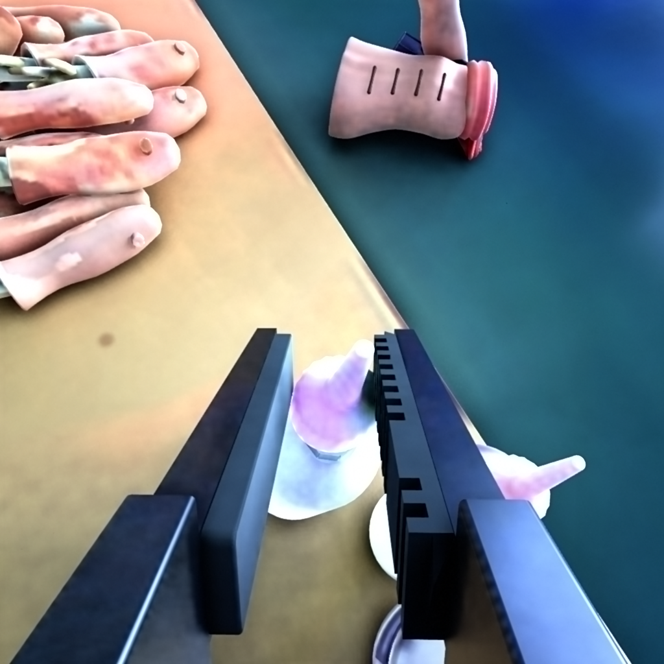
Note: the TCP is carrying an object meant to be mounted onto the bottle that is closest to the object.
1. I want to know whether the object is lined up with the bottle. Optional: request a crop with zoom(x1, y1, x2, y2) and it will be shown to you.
zoom(230, 340, 410, 520)
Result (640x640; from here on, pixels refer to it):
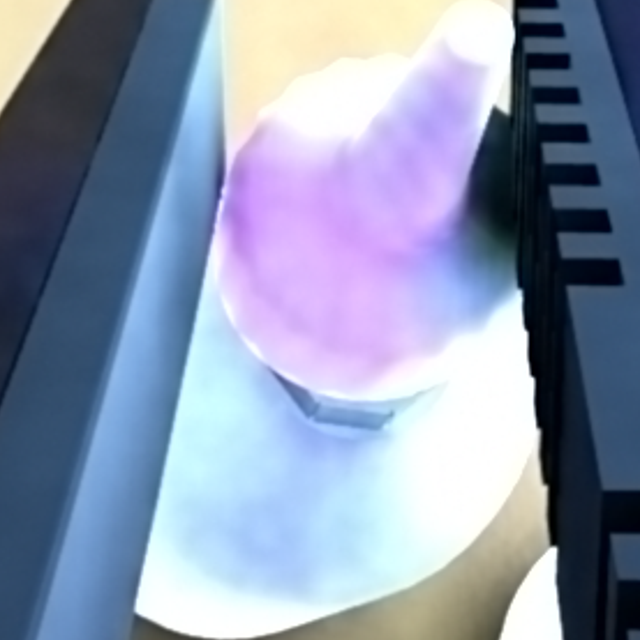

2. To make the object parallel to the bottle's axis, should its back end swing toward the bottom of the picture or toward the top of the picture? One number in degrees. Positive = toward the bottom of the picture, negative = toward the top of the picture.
-1

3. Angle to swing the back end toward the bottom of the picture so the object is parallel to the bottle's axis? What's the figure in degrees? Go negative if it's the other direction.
-1

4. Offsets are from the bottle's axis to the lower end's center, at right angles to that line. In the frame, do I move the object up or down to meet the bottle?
up

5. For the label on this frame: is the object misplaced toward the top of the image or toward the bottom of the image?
Bottom

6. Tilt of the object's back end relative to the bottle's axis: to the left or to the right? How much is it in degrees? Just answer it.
Right, 1°

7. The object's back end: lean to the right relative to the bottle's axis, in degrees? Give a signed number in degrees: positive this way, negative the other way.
1
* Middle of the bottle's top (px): x=364, y=320
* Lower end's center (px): x=360, y=253
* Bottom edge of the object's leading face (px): x=360, y=405
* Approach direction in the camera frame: [-0.10, 0.40, 0.91]
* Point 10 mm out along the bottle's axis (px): x=381, y=283
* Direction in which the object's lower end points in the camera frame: [-0.12, 0.39, 0.91]
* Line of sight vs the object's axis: 16°
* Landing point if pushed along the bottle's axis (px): x=325, y=342
